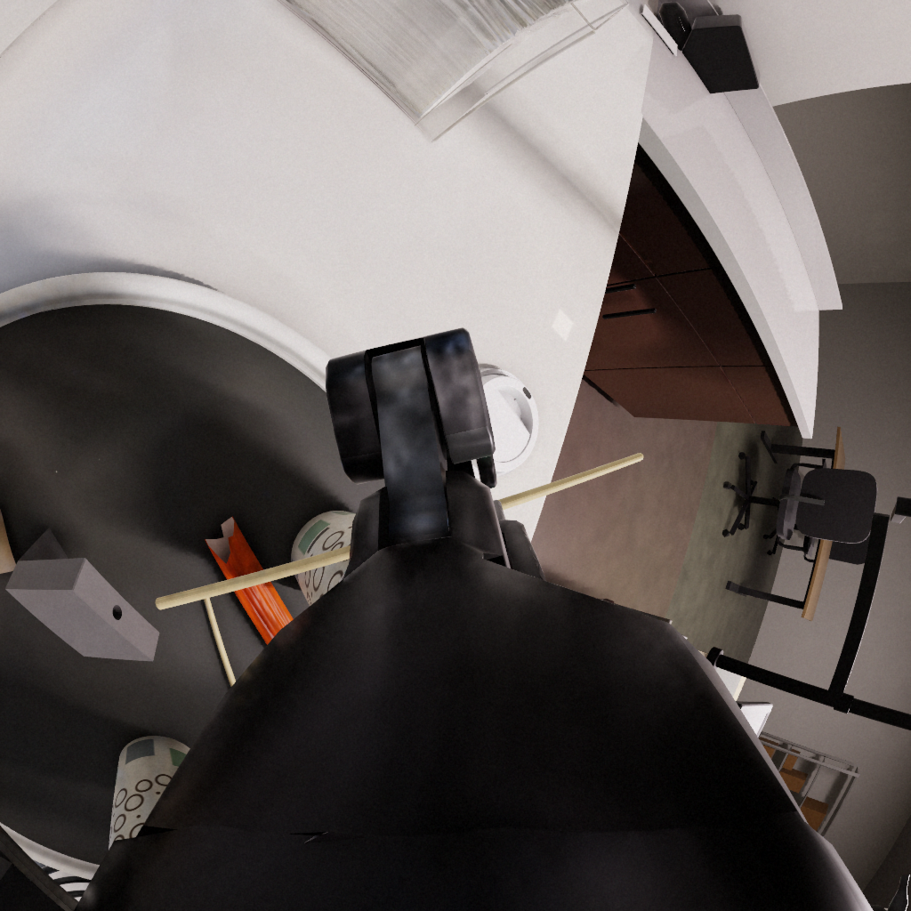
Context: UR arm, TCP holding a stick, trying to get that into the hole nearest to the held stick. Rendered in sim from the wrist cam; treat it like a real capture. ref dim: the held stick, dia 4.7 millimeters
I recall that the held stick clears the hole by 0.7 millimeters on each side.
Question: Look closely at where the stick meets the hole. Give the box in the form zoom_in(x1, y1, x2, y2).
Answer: zoom_in(100, 530, 240, 670)
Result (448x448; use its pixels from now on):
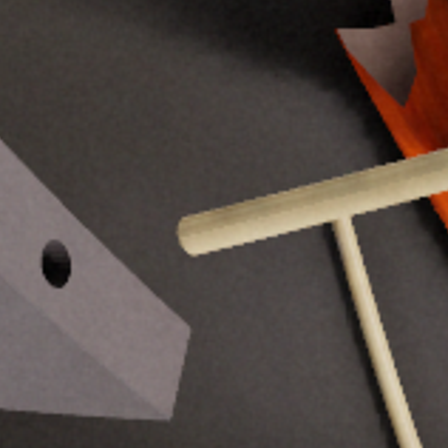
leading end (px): (184, 237)
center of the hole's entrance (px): (56, 264)
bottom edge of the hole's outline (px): (58, 288)
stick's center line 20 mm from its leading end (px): (322, 202)
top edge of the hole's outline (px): (54, 239)
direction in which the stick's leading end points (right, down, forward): [-0.93, 0.26, -0.26]
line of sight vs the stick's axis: 63.8 deg
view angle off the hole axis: 48.3 deg
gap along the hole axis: 21.5 mm
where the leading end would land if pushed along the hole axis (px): (61, 238)
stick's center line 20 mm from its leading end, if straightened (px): (315, 233)
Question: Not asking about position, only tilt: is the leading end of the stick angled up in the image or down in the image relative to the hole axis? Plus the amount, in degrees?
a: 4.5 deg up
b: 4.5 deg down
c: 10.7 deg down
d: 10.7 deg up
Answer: c
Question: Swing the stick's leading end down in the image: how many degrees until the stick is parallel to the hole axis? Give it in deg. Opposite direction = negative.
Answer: -10.7
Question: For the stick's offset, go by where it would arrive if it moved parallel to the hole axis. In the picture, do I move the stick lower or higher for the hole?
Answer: Move it lower in the picture.
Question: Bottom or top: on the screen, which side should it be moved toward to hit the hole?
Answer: bottom
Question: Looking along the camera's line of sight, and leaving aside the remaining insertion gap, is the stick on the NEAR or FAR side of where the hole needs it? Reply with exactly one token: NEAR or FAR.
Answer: FAR
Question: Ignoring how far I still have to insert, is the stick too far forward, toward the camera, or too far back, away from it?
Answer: It's too far back.
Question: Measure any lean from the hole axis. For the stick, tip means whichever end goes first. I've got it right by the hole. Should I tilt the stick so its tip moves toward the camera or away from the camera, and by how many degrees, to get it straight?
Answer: Tip away from the camera, 9.8°
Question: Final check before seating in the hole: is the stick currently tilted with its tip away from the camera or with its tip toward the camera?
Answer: It is tilted with its tip 9.8° toward the camera.
